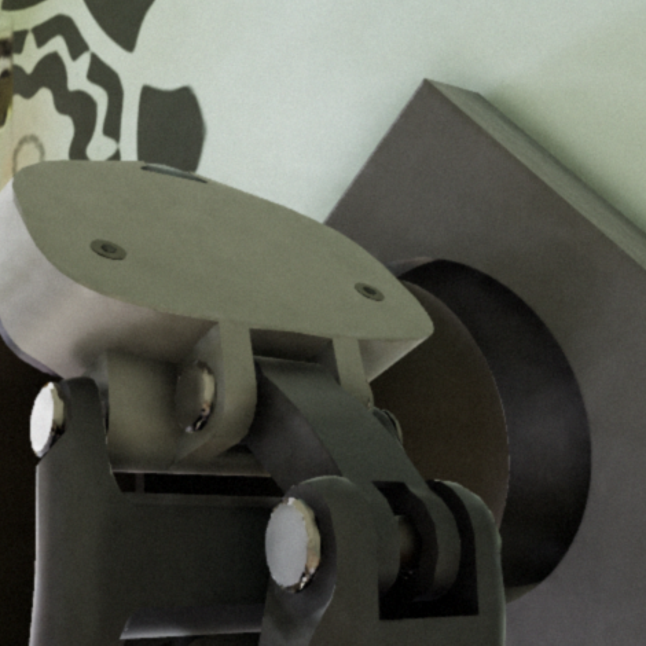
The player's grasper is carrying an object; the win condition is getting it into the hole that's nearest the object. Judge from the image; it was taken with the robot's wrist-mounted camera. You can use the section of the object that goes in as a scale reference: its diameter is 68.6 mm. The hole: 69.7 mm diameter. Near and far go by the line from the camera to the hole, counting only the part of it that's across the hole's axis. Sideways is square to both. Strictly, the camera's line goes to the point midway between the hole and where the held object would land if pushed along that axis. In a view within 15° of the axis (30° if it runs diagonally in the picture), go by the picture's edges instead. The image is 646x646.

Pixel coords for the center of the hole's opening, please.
[425, 427]
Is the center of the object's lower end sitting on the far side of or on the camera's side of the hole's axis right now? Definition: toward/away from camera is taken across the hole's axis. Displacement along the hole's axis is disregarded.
far side
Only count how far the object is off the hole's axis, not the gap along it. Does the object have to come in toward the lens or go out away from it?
in
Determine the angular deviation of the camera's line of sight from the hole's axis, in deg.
32°
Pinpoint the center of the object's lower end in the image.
[387, 435]
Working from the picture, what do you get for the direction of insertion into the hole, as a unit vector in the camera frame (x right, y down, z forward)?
[0.64, 0.11, 0.76]
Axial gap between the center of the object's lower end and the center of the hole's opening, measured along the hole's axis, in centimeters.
0.58 cm
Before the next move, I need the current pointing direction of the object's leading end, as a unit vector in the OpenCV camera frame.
[0.77, 0.13, 0.62]
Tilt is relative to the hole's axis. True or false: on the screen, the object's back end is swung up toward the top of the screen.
True
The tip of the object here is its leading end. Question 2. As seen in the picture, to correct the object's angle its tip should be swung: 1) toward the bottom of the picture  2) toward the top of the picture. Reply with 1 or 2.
2
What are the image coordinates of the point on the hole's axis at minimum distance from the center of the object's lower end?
[410, 431]
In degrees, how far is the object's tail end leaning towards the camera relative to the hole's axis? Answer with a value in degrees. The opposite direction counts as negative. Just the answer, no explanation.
-10
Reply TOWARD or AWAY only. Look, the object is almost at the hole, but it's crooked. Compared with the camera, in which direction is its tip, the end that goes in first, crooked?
TOWARD
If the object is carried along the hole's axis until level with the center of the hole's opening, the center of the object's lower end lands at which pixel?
[402, 431]
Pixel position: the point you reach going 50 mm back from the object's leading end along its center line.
[184, 456]
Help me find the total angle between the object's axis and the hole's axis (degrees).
11°
